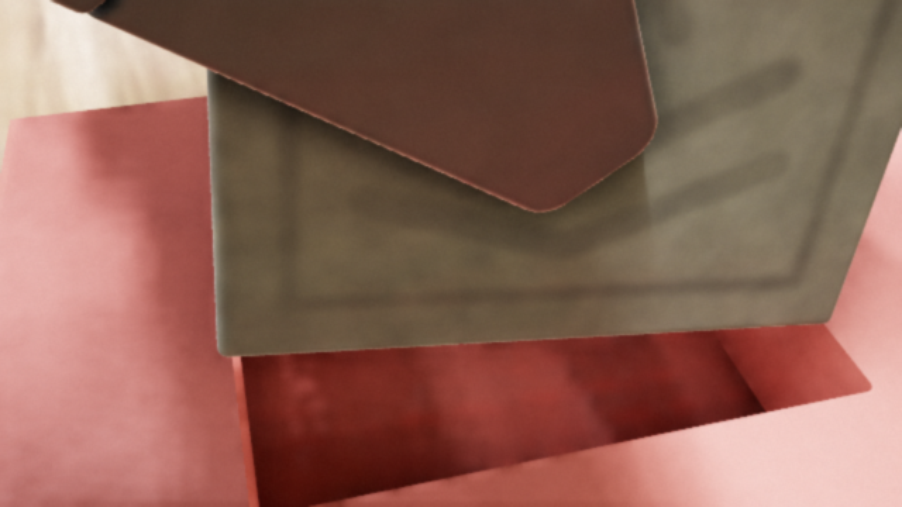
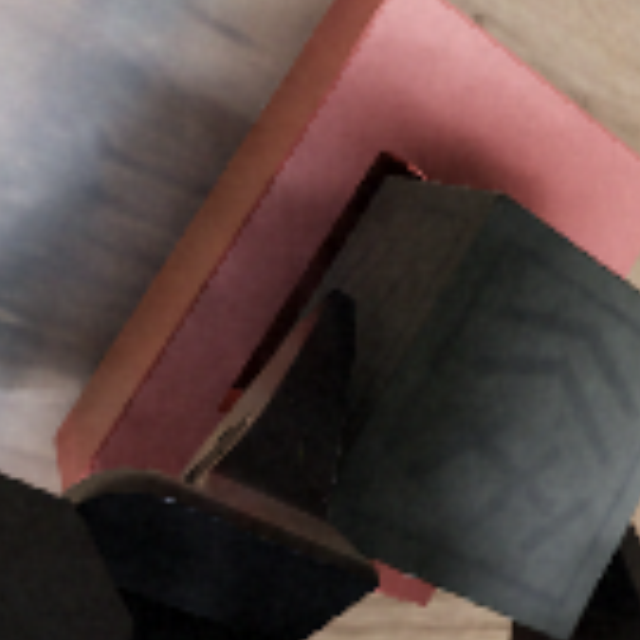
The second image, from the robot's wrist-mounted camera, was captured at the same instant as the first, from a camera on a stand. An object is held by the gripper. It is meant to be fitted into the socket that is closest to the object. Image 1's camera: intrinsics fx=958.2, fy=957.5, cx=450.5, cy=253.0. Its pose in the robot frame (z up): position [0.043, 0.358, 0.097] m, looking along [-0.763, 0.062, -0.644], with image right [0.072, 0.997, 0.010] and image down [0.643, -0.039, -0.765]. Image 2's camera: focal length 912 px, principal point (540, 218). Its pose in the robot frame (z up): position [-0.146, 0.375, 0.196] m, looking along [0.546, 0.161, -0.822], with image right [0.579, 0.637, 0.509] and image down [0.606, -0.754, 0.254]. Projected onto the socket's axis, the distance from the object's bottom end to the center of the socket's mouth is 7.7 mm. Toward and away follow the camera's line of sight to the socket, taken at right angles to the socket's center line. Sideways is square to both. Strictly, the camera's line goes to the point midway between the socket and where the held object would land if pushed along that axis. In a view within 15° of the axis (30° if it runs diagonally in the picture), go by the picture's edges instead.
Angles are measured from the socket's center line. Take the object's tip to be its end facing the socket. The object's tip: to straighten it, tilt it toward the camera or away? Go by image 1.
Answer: Away, by 9°.
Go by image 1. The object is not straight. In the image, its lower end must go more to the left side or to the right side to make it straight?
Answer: right
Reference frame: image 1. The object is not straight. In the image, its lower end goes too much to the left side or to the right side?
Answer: left
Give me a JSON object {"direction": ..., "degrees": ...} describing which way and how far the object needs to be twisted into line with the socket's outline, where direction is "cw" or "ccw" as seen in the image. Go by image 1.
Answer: {"direction": "ccw", "degrees": 2}
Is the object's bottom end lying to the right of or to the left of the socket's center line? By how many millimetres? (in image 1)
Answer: left, 2.3 mm
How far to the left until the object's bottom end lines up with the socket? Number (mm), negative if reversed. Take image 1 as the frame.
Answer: -2.3
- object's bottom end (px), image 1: (477, 199)
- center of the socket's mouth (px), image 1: (496, 255)
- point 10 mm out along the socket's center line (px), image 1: (500, 184)
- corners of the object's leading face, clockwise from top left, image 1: (211, 103), (628, 105), (832, 327), (217, 362)
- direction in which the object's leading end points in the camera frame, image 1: [-0.10, 0.85, 0.52]
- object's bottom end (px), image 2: (417, 355)
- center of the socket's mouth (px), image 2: (410, 334)
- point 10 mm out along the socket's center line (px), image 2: (430, 351)
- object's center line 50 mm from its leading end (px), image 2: (530, 424)
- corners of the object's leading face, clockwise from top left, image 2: (387, 173), (572, 298), (444, 524), (231, 422)
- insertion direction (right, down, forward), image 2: [-0.51, -0.25, 0.82]
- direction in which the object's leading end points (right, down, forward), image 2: [-0.48, -0.09, 0.87]
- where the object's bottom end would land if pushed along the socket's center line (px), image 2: (402, 341)
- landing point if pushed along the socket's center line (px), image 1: (475, 254)
